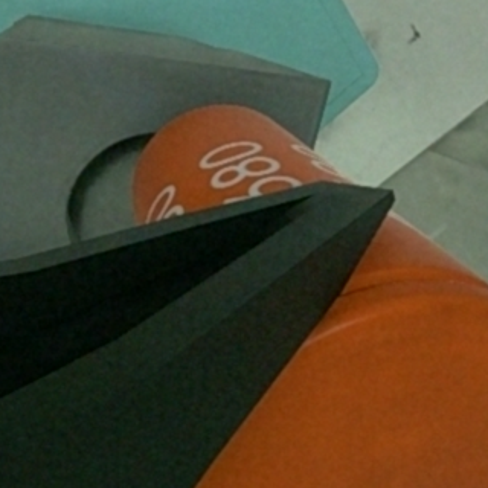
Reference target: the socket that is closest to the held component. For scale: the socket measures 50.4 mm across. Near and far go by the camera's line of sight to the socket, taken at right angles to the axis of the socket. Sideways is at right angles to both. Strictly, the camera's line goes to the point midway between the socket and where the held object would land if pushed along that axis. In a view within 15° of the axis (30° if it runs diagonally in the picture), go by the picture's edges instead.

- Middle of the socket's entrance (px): (155, 217)
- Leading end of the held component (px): (216, 188)
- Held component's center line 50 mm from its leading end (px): (286, 304)
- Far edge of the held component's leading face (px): (249, 251)
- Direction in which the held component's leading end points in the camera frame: [-0.16, -0.39, 0.91]
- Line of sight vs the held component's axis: 27 deg
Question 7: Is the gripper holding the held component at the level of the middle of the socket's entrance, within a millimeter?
No
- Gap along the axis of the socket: 10 mm
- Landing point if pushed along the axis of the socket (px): (206, 175)
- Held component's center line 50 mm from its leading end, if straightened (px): (303, 299)
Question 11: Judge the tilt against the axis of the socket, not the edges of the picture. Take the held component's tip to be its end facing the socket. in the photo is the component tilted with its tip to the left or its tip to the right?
right
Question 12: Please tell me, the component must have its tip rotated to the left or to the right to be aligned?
To the left.
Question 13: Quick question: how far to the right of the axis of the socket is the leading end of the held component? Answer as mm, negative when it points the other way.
19
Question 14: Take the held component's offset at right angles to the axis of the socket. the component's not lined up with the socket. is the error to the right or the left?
to the right
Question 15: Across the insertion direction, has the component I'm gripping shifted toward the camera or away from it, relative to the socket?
It has shifted toward the camera.
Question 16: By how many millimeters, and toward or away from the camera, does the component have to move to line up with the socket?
4 mm away from the camera.
